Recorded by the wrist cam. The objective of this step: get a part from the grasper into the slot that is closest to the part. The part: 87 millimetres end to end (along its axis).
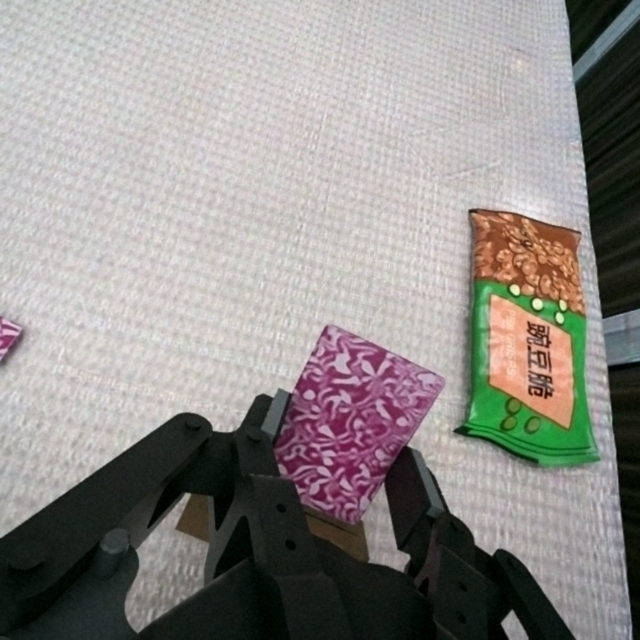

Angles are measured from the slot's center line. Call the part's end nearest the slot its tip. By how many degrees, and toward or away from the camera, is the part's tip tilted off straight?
5 degrees, away from the camera.

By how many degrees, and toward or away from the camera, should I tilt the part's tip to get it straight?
5 degrees, toward the camera.

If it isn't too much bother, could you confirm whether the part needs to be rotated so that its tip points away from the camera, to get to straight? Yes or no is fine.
No

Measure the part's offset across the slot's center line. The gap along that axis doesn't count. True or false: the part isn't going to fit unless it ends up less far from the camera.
True

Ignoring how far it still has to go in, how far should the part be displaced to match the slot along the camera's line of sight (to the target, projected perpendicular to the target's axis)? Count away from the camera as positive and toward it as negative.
-2.5 mm

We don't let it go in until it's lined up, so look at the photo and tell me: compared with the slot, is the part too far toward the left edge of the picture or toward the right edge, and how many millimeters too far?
Toward the right edge, 4.4 mm
